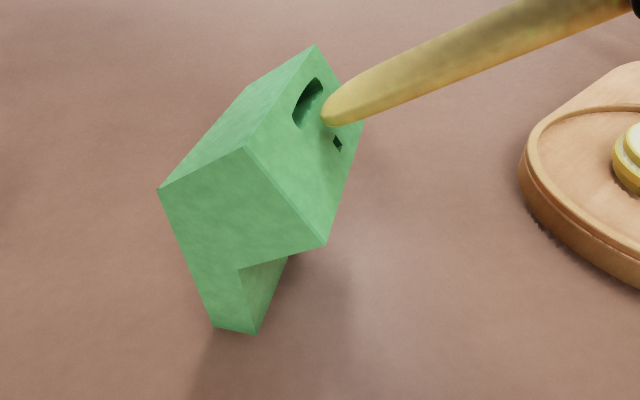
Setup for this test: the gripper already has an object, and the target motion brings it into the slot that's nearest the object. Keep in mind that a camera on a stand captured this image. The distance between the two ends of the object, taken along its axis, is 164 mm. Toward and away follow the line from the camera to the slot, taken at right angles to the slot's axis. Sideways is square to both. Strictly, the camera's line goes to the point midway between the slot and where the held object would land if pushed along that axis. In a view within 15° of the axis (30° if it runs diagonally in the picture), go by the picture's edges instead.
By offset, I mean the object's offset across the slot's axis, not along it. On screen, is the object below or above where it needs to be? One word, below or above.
below

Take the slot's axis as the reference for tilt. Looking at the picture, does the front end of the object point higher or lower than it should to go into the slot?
higher

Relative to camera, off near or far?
Far

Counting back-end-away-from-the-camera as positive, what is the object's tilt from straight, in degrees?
-11 degrees

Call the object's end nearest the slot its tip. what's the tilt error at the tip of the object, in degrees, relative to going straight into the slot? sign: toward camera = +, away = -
-11°
